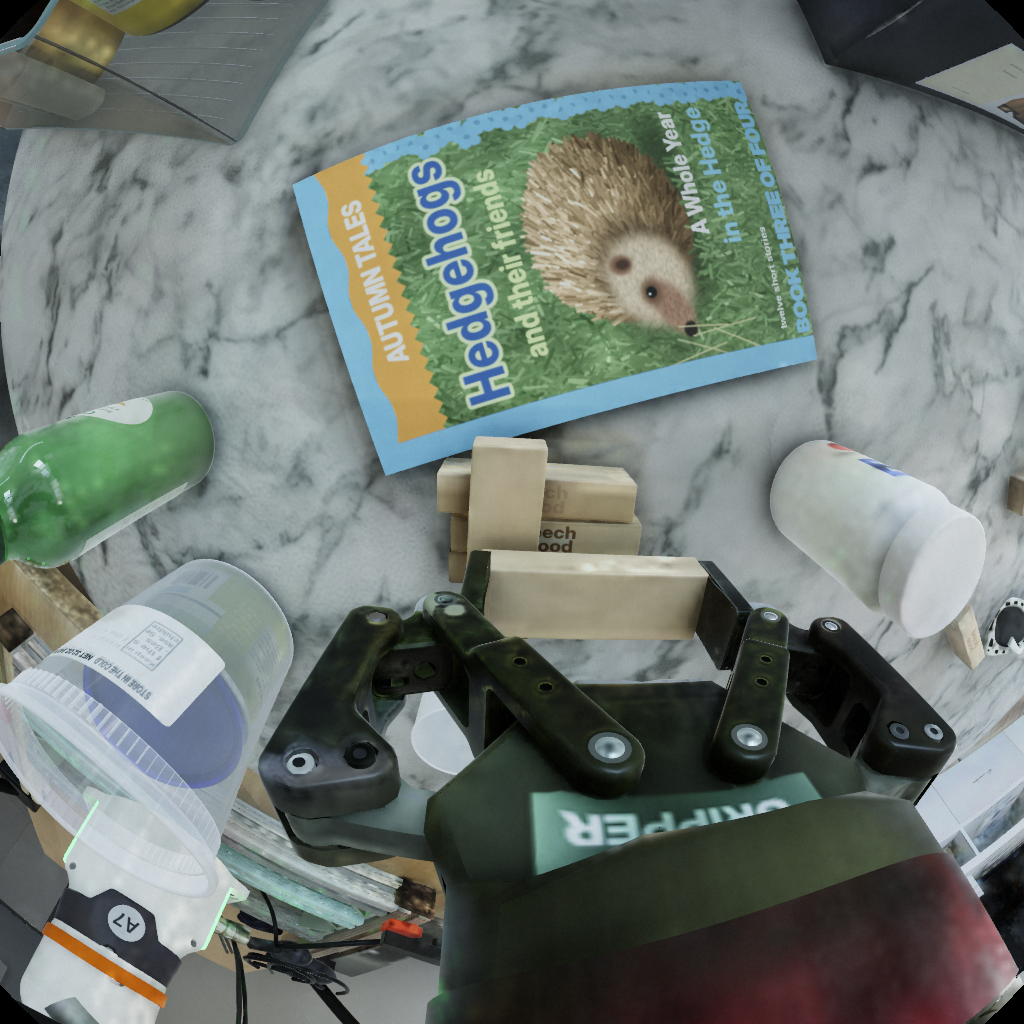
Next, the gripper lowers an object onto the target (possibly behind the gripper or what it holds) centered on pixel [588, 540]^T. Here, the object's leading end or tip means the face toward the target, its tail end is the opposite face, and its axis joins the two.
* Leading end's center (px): (588, 586)
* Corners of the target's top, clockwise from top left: (536, 520), (643, 524), (638, 559), (533, 555)
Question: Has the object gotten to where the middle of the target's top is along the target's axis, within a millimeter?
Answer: No
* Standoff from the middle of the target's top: 23.3 mm
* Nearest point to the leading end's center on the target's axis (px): (598, 567)
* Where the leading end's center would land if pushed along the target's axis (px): (579, 557)
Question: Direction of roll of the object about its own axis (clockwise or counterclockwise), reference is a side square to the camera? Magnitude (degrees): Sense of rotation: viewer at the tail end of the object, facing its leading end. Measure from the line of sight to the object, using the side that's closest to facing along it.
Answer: Clockwise, 21 degrees
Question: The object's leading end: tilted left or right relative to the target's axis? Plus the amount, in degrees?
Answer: 0 degrees
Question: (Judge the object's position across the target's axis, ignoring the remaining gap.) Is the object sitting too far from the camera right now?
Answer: Yes
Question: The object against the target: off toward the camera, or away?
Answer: away
